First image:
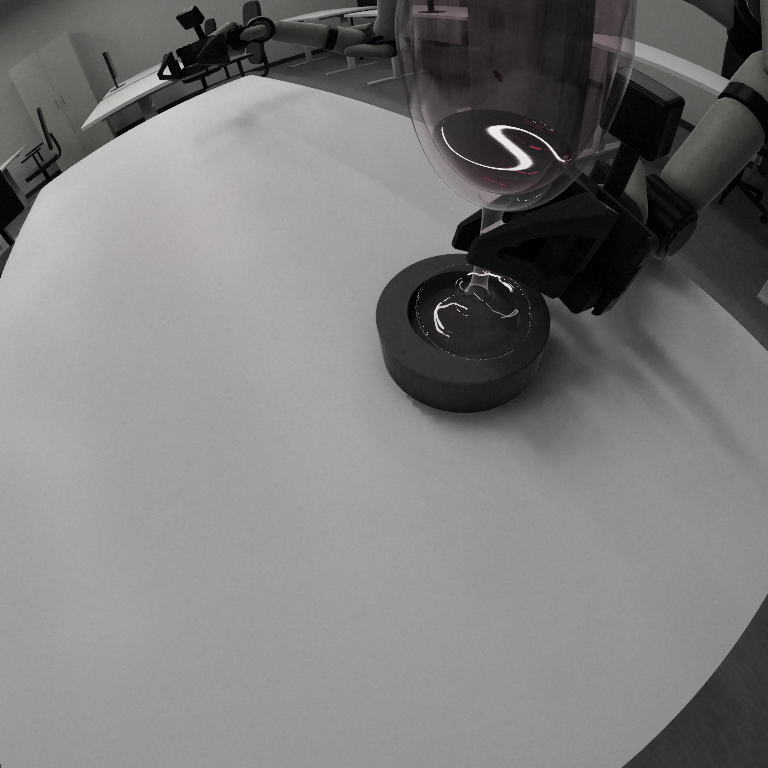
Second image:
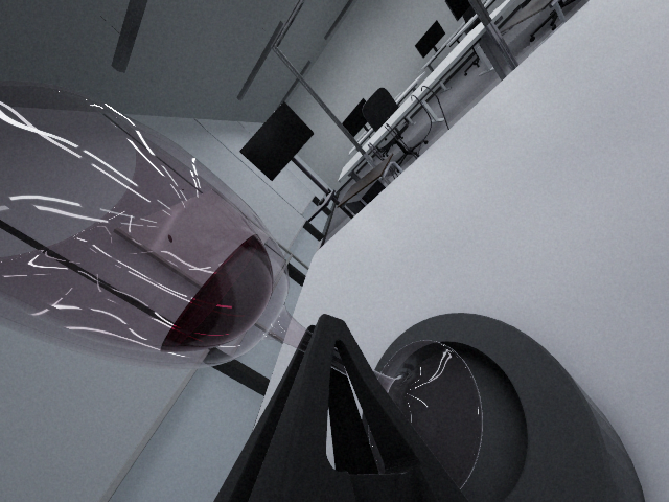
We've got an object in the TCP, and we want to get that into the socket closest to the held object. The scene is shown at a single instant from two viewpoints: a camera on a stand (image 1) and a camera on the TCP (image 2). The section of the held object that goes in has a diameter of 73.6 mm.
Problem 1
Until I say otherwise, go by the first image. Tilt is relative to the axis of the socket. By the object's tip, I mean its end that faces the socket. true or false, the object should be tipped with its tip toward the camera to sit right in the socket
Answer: true
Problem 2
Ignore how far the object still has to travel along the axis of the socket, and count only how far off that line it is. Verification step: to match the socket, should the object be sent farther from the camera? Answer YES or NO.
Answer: YES
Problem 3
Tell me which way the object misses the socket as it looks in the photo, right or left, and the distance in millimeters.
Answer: Right, 7 millimeters
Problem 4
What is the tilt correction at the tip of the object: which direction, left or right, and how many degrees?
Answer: Right, 4°
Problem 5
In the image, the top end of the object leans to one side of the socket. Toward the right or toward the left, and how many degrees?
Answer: Toward the right, 4°
